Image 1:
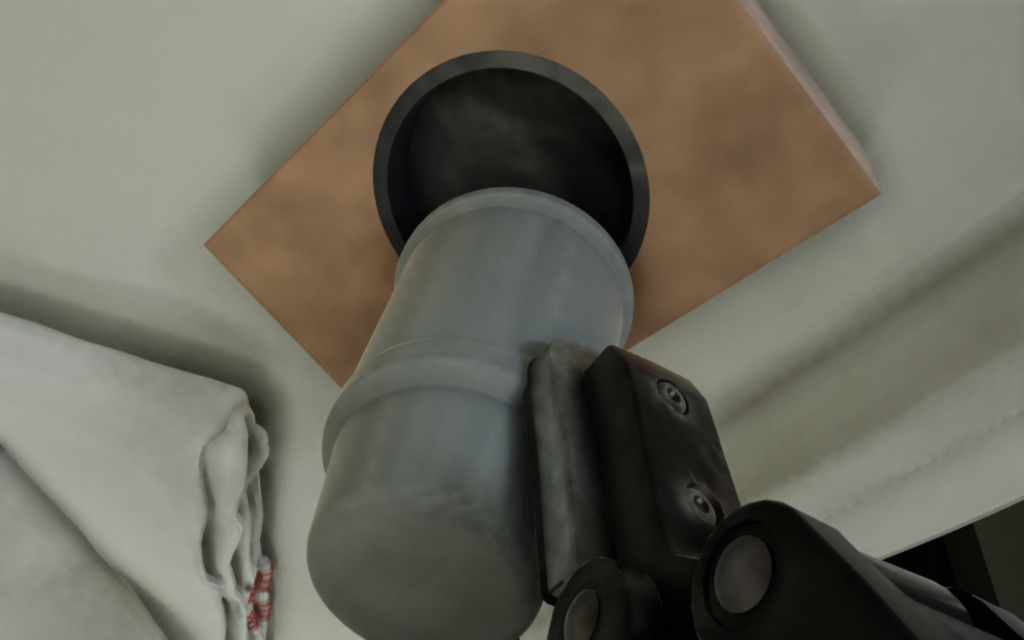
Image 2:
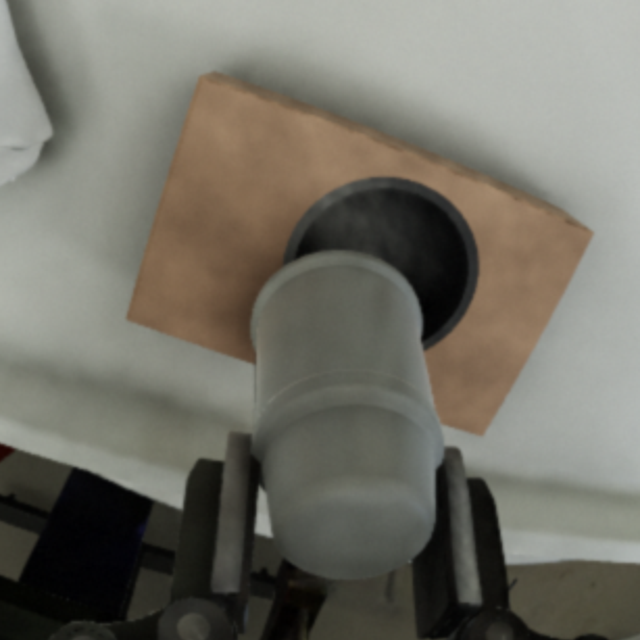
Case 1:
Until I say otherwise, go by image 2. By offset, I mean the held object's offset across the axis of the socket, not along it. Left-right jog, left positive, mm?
-14.6 mm
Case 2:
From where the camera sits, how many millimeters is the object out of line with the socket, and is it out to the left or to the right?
14.6 mm, to the left
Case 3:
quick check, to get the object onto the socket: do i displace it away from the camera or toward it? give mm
toward the camera, 8.2 mm
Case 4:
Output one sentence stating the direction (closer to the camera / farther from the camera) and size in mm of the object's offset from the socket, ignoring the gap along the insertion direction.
The object is 8.2 mm farther from the camera.
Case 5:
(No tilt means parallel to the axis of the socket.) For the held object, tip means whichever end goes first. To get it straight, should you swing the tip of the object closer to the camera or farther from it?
farther
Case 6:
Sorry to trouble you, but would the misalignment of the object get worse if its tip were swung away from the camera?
No
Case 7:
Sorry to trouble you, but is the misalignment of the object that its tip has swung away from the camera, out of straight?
No
